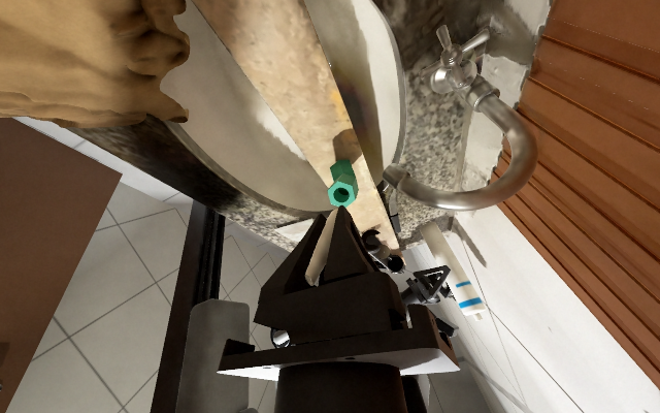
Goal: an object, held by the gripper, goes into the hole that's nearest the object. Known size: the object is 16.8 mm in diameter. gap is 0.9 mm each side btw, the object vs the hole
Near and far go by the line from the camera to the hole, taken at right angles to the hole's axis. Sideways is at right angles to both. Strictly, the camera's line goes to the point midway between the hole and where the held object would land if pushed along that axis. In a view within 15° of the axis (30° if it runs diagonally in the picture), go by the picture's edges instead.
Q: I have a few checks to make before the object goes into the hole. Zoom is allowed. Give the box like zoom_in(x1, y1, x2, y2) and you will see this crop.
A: zoom_in(290, 170, 400, 280)
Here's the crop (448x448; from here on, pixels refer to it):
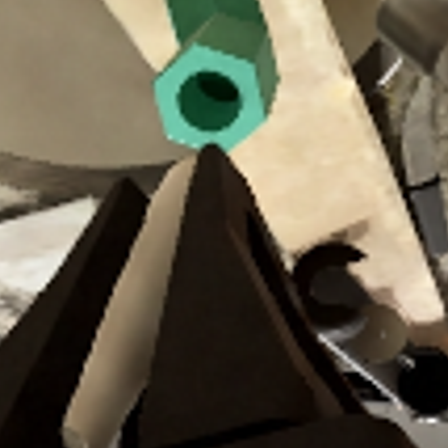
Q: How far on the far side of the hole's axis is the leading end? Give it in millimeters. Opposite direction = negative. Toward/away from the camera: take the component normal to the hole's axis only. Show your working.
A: Leading end at (201, 194), hole at (209, 101)
Gap along the axis ≈ 69.1 mm
Pushed straight in, it lands at (244, 94)
Its miss has a component of 22.0 px closer to the camera
Scale that way ≈ 3.34 px/mm
Offset = 22.0 / 3.34 = 6.6 mm
Final answer: -6.6
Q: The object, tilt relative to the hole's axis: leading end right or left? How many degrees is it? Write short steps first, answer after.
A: Leading end at (201, 194)
50 mm back along its center line: (140, 320)
If it were straight, that would be at (146, 325)
The difference has a component of 6.9 px left
At about 6.38 px/mm, that's 6.9 / 6.38 = 1.1 mm
Its rear end leans asin(1.1 / 50) = 1° that way, so its leading end points right
Final answer: Right, 1°
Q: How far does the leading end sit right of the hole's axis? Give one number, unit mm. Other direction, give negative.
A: +8.3
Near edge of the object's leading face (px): (218, 161)
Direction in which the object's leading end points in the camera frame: [0.23, -0.34, 0.91]
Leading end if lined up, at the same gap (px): (154, 202)
